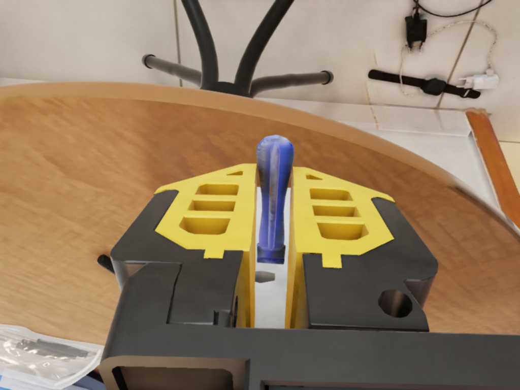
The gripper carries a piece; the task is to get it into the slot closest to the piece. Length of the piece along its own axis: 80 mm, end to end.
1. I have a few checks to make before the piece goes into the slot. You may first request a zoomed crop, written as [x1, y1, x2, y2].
[180, 180, 320, 320]
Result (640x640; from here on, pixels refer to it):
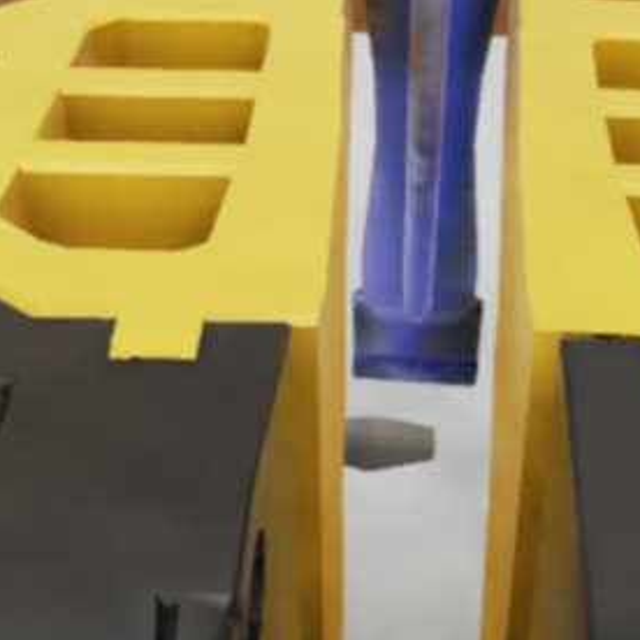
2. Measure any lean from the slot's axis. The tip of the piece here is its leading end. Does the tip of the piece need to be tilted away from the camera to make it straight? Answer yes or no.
no
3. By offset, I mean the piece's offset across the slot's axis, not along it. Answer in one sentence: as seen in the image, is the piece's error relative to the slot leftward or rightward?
Its error is rightward.
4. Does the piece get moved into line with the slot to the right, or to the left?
left
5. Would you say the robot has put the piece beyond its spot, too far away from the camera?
No
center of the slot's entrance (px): [370, 443]
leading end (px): [414, 368]
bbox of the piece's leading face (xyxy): [351, 349, 477, 388]
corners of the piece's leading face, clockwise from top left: [354, 349], [477, 358], [475, 388], [351, 378]
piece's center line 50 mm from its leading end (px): [427, 80]
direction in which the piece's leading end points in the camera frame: [0.00, 0.53, 0.85]
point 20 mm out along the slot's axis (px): [368, 328]
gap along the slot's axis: 17.6 mm
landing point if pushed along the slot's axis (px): [413, 468]
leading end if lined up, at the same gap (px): [368, 343]
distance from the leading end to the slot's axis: 5.0 mm
